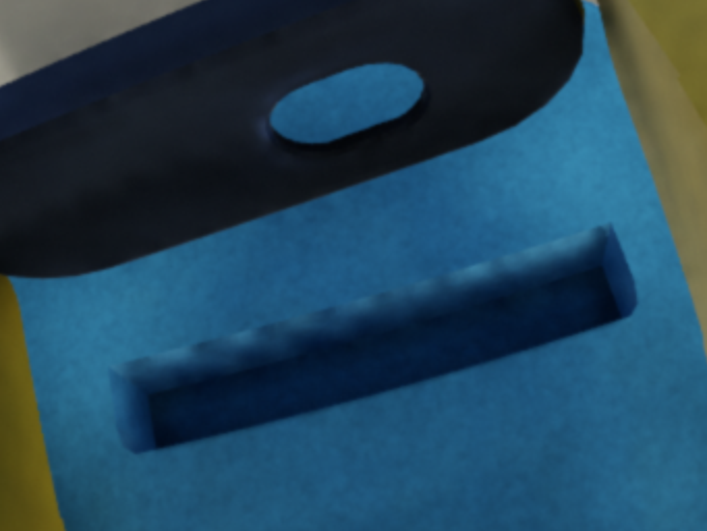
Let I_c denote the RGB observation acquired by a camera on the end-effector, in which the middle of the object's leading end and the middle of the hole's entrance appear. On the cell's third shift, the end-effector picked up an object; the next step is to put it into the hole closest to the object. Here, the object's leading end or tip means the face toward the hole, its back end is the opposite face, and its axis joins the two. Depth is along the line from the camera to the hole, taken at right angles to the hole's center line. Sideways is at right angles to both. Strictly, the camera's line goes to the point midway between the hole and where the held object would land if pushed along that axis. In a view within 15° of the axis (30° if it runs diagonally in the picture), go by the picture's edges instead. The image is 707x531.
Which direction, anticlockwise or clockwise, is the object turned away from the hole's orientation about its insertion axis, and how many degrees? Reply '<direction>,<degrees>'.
clockwise,1.8
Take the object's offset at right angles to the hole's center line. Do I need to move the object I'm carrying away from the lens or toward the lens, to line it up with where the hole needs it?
I need to move it toward the lens.
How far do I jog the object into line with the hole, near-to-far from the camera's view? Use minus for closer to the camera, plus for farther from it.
-4.5 mm
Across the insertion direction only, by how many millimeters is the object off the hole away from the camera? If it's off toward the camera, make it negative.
+4.5 mm
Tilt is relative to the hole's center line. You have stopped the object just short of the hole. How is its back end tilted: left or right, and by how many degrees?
Left, 7.7°
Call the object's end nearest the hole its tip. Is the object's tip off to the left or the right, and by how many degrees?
The right, 7.7°
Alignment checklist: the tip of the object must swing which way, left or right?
left
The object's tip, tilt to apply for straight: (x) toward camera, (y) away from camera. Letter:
y
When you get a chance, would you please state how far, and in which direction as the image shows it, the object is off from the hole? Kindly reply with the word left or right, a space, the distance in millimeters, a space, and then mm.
left 0.6 mm
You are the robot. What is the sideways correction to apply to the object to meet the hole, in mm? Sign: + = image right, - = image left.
+0.6 mm
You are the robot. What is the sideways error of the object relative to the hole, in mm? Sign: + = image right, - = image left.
-0.6 mm
